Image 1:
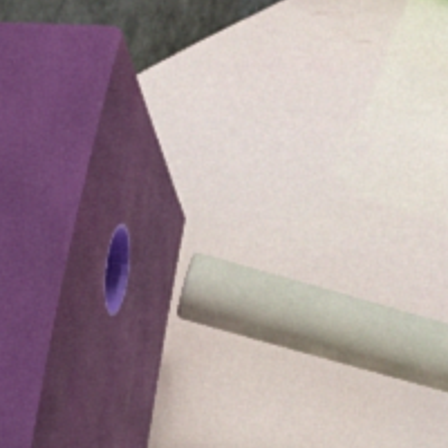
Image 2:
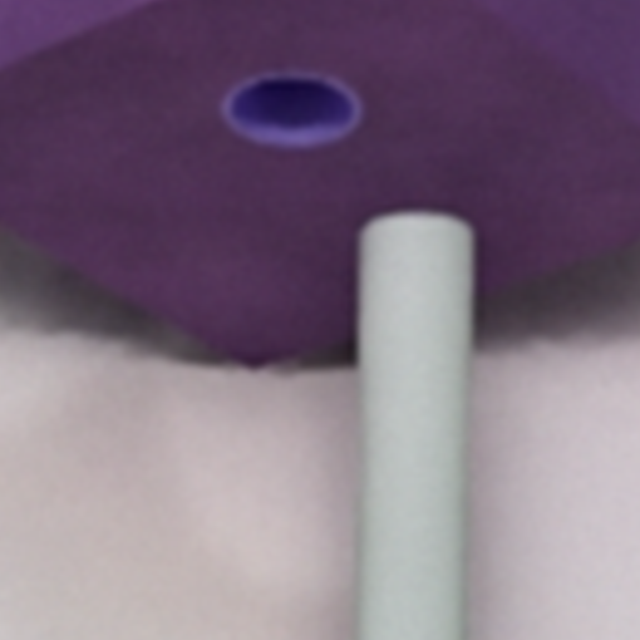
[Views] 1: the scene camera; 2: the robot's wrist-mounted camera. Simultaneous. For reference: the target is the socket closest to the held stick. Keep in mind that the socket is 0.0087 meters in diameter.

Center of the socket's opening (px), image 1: (117, 269)
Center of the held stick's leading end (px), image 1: (184, 284)
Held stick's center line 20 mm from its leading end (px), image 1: (350, 330)
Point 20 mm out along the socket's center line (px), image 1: (309, 290)
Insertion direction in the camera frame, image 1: [-0.99, -0.12, 0.02]
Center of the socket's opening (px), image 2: (292, 110)
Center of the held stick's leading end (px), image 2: (417, 228)
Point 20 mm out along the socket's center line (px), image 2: (283, 369)
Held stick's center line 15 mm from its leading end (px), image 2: (413, 434)
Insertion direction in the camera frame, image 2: [0.04, -0.95, 0.29]
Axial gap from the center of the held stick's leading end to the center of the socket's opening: 5.1 mm
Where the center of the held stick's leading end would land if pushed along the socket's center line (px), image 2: (418, 164)
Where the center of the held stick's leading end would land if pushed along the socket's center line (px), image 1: (142, 279)
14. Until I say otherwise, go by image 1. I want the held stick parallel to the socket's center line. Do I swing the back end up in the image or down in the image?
Up
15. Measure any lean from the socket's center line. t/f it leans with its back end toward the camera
false
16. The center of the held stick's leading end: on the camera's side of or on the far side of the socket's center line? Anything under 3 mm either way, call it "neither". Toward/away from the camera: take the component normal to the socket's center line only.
Far side
